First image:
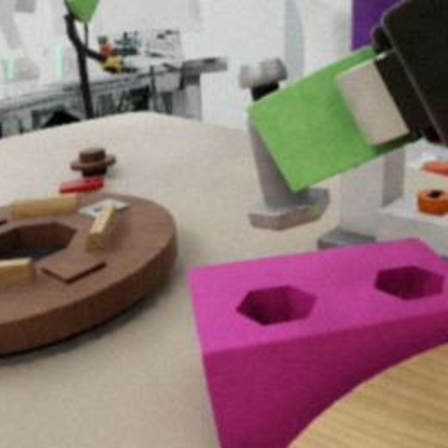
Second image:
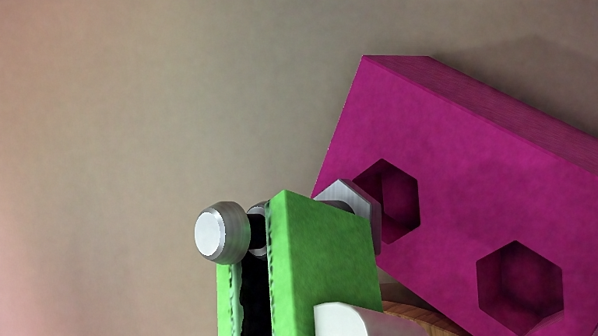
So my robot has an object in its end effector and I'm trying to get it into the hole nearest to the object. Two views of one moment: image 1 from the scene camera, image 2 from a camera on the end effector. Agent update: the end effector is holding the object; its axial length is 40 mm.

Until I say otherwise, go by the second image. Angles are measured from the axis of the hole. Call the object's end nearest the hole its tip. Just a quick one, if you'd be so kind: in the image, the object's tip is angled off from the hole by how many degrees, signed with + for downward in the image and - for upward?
+10°

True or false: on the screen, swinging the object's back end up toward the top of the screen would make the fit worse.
True

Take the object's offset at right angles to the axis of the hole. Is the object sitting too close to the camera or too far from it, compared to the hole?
Too close

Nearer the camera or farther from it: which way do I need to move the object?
Farther from it.

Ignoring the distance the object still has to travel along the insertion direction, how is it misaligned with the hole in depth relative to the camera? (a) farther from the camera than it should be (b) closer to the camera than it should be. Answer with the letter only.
b

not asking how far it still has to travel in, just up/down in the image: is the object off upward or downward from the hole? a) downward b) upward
a

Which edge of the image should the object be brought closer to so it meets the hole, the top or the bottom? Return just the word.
top

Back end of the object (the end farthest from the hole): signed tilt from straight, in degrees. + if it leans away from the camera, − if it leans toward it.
3°

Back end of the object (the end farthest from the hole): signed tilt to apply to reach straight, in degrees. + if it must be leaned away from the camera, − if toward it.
-3°
